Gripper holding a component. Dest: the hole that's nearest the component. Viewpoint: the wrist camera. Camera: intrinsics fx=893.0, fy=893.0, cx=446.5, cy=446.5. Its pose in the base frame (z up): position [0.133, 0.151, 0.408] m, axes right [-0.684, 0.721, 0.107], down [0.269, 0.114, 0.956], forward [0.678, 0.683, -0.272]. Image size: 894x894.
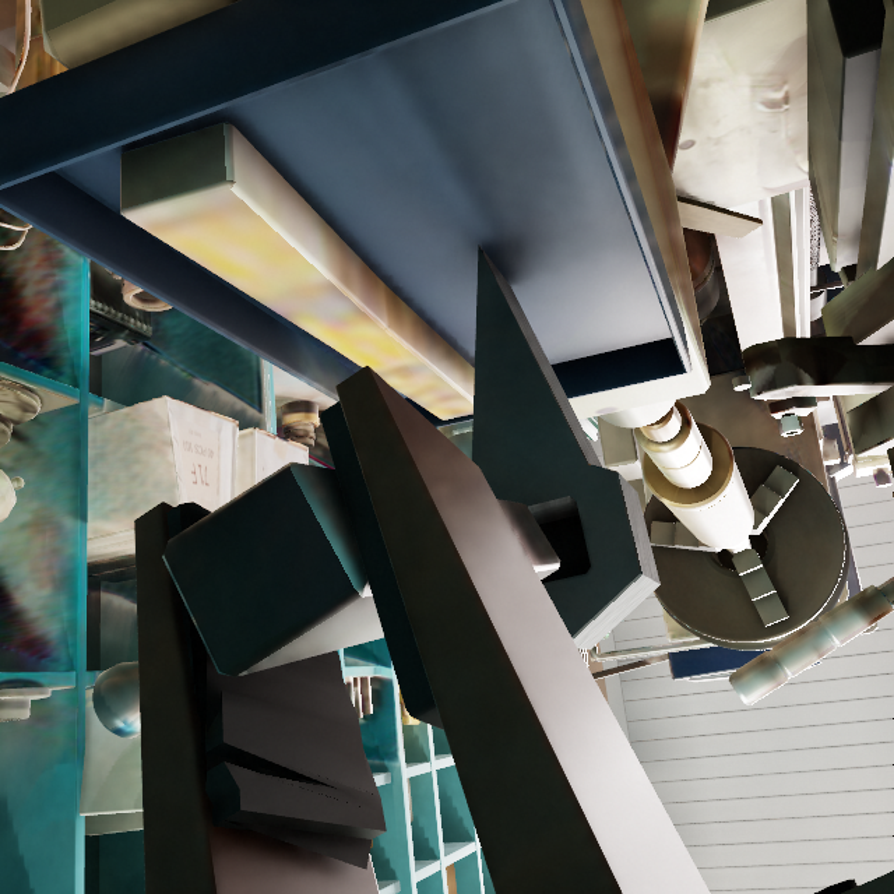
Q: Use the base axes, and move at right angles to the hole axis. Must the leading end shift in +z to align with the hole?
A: no

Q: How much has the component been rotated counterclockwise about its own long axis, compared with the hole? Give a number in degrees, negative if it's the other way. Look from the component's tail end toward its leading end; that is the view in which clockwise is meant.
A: 18

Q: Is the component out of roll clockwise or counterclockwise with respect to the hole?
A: counterclockwise

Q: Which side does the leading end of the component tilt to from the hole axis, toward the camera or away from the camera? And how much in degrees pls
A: away, 5°

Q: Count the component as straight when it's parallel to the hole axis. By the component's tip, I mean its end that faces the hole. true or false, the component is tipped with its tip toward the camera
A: false

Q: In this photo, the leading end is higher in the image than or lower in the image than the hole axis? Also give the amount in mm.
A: lower, 5 mm

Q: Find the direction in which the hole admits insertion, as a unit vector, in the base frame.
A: [0.43, 0.90, 0.00]

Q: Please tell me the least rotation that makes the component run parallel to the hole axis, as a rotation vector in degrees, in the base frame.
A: [7, -3, 2]

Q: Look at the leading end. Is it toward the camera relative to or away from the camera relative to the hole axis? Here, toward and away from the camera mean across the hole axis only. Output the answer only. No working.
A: away

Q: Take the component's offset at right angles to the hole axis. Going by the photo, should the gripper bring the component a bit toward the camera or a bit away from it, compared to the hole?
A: A bit toward the camera, 3 mm.

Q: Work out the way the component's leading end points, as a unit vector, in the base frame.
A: [0.46, 0.88, -0.13]

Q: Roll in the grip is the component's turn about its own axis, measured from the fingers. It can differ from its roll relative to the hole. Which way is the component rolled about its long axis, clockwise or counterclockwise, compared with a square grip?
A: counterclockwise
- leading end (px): (509, 554)
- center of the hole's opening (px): (541, 543)
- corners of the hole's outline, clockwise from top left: (492, 515), (574, 494), (592, 572), (507, 591)
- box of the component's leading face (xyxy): [456, 500, 564, 609]
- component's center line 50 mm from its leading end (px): (426, 558)
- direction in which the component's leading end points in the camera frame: [0.31, 0.10, 0.95]
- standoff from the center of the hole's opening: 8 mm
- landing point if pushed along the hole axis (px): (520, 558)
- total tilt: 7°
